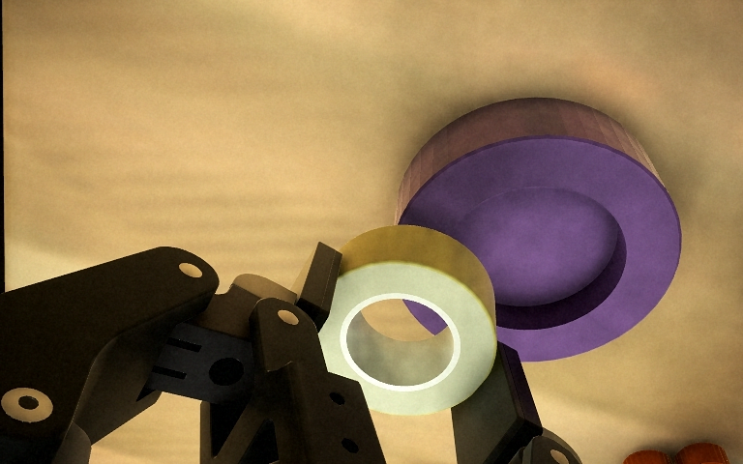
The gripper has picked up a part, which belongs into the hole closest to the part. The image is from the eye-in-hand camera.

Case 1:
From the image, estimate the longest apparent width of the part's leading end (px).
174 px
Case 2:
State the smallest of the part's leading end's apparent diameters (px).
145 px
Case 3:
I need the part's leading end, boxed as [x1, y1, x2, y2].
[321, 224, 494, 370]
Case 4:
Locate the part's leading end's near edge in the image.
x=397, y=223
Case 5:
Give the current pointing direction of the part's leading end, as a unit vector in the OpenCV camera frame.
[0.14, -0.46, 0.88]
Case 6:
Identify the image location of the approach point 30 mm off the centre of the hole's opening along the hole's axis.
x=546, y=337
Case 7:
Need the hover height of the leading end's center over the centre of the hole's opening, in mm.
20.9 mm
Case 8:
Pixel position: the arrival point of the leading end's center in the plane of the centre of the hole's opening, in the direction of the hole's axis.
x=409, y=253
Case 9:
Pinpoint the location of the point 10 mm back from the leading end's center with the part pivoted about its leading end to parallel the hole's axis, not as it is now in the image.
x=405, y=328
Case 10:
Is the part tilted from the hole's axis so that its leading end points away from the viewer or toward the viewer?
away
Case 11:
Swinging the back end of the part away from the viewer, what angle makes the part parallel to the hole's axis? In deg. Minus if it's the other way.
7
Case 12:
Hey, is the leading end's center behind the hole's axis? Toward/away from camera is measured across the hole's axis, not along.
no
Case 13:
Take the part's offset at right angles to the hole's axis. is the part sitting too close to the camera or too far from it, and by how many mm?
too close to the camera, 6.3 mm
